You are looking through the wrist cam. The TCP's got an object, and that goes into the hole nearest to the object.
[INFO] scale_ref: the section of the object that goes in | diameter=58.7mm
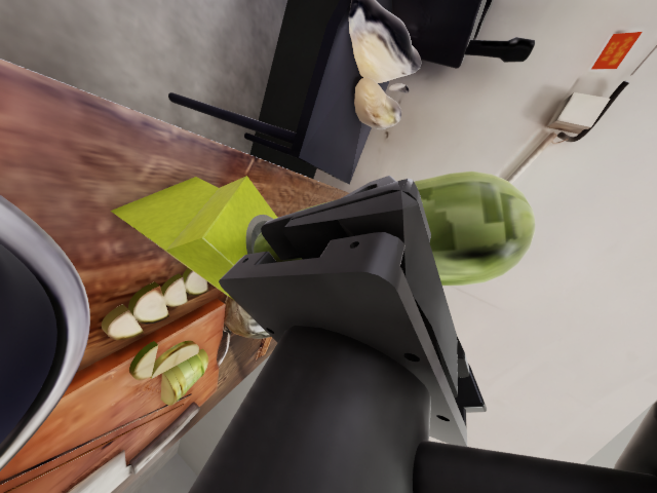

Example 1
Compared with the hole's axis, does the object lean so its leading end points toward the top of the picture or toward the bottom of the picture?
Up
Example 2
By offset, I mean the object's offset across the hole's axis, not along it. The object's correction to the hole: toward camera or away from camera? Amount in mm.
Away from camera, 13 mm.
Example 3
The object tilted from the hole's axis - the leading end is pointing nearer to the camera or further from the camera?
Further
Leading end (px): (272, 251)
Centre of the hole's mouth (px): (272, 249)
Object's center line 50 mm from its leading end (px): (311, 246)
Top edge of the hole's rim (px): (264, 220)
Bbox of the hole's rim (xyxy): [251, 220, 289, 279]
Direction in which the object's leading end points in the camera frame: [-0.81, 0.09, 0.58]
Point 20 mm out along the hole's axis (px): (288, 245)
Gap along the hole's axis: 8 mm
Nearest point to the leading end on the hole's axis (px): (279, 248)
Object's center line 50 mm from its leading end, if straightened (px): (318, 239)
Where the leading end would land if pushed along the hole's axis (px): (265, 253)
